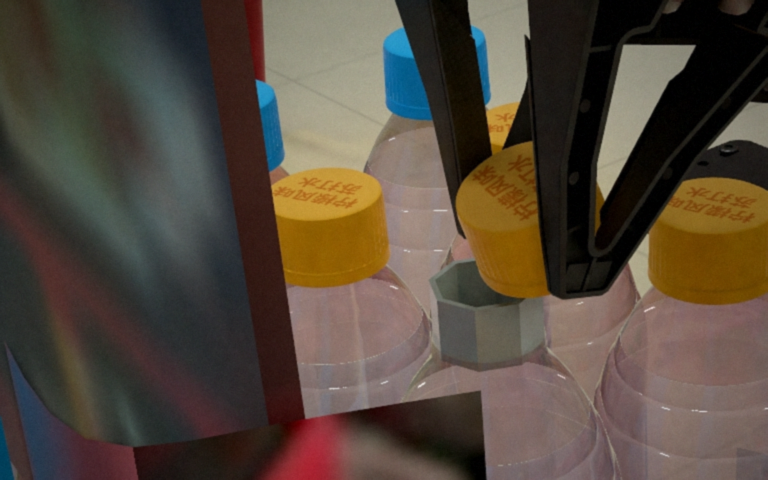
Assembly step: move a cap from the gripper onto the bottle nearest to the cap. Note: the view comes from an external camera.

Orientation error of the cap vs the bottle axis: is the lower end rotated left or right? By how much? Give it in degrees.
Right, 15.5°
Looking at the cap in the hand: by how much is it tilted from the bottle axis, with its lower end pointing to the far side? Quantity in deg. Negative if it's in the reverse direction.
12.3
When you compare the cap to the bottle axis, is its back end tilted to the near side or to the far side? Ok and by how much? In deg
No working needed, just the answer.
Near side, 12.3°
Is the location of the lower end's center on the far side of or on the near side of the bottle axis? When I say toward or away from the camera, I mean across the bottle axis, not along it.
Near side
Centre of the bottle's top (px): [484, 281]
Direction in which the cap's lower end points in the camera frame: [0.35, 0.72, 0.59]
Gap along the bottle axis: 10.6 mm
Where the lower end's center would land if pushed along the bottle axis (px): [548, 289]
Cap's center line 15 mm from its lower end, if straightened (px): [544, 185]
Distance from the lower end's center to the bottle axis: 14.9 mm
